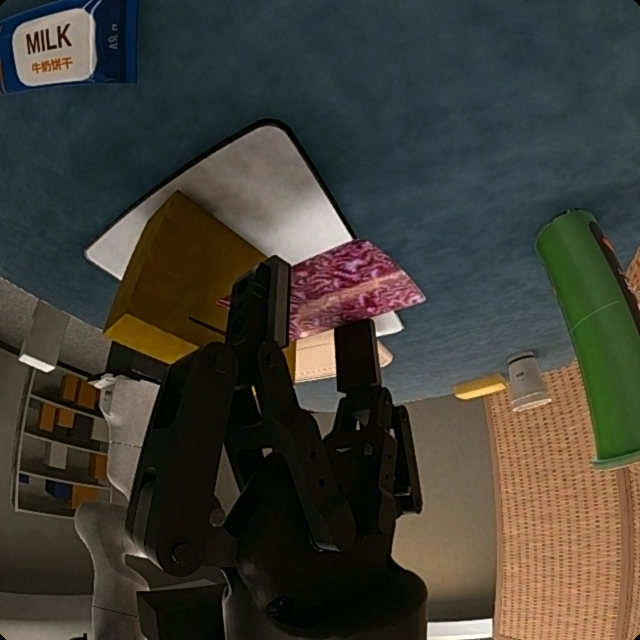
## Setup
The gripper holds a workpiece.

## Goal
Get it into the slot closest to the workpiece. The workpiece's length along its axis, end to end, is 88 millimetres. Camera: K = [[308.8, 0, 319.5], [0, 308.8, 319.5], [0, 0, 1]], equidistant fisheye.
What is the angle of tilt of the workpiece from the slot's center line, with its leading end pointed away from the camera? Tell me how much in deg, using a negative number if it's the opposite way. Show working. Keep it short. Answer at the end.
Leading end at (255, 323)
50 mm back along its center line: (325, 296)
If it were straight, that would be at (330, 293)
The difference has a component of 5.3 px nearer to the camera
At about 1.0 px/mm, that's 5.3 / 1.0 = 5.3 mm
Its back end leans asin(5.3 / 50) = 6° that way, so its leading end points further from the camera
Answer: 6
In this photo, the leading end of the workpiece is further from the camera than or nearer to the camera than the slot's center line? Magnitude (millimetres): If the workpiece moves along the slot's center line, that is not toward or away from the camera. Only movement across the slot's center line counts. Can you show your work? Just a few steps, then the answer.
Leading end at (255, 323), slot at (226, 334)
Gap along the axis ≈ 28.8 mm
Pushed straight in, it lands at (223, 336)
Its miss has a component of 3.4 px nearer to the camera
Scale that way ≈ 1.18 px/mm
Offset = 3.4 / 1.18 = 2.9 mm
Answer: Nearer, 2.9 mm
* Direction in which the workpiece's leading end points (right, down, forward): [-0.77, 0.24, 0.59]
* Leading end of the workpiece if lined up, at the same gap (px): (258, 321)
